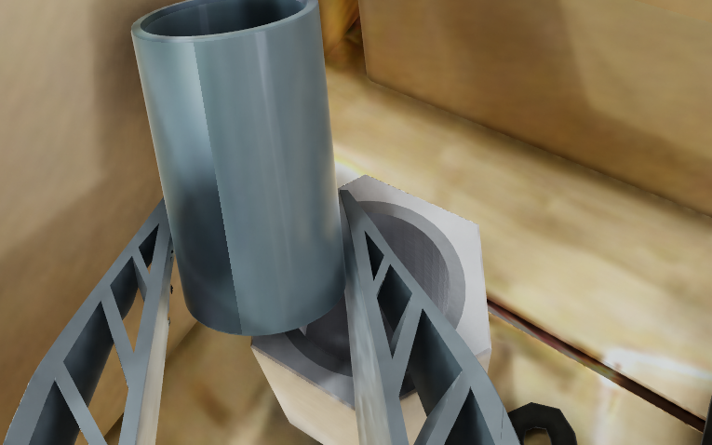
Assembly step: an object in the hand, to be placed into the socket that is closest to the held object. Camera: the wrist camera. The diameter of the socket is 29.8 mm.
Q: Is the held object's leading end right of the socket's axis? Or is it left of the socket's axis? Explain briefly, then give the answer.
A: Bottom at (264, 286), socket at (366, 283)
Gap along the axis ≈ 11.6 mm
Pushed straight in, it lands at (275, 312)
Its miss has a component of 95.2 px left
Scale that way ≈ 5.44 px/mm
Offset = 95.2 / 5.44 = 17.5 mm
Final answer: left
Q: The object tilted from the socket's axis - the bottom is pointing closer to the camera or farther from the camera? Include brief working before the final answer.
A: If it were straight, the object would be seen about 26° from end-on
It's seen about 57° from end-on
Its back end leans 57 - 26 = 31° farther from the camera, so its bottom points closer to the camera
Final answer: closer
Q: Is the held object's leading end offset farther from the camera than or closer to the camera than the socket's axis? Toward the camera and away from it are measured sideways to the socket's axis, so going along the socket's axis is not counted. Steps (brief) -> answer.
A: Bottom at (264, 286), socket at (366, 283)
Gap along the axis ≈ 11.6 mm
Pushed straight in, it lands at (275, 312)
Its miss has a component of 5.2 px closer to the camera
Scale that way ≈ 5.07 px/mm
Offset = 5.2 / 5.07 = 1.0 mm
Final answer: closer
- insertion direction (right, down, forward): [0.20, 0.56, 0.80]
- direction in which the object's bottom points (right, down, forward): [0.14, 0.91, 0.39]
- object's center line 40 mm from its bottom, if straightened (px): (213, 158)
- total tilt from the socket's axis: 32 degrees
